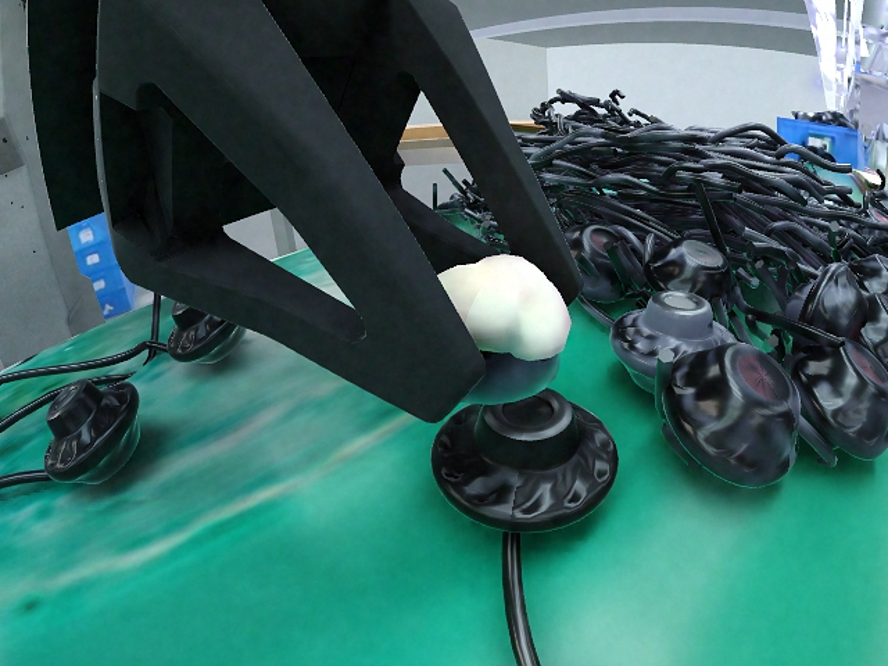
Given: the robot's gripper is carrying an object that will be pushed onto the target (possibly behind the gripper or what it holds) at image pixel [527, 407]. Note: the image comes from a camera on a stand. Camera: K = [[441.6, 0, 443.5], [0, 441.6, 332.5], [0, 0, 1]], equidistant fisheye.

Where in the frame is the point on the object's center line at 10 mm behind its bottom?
[486, 309]
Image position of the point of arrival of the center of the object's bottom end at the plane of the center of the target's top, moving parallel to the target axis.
[489, 420]
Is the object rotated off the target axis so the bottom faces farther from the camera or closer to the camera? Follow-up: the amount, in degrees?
1° closer
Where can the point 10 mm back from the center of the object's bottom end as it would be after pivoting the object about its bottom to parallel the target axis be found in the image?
[487, 310]
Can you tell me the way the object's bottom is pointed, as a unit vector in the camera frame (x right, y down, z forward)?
[0.08, 0.88, 0.46]
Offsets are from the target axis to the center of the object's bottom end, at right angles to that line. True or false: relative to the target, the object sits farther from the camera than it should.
False
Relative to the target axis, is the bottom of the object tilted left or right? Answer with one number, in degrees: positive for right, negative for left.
1
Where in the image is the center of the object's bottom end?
[488, 361]
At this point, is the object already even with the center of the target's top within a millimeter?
no
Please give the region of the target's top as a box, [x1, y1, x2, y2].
[481, 381, 573, 438]
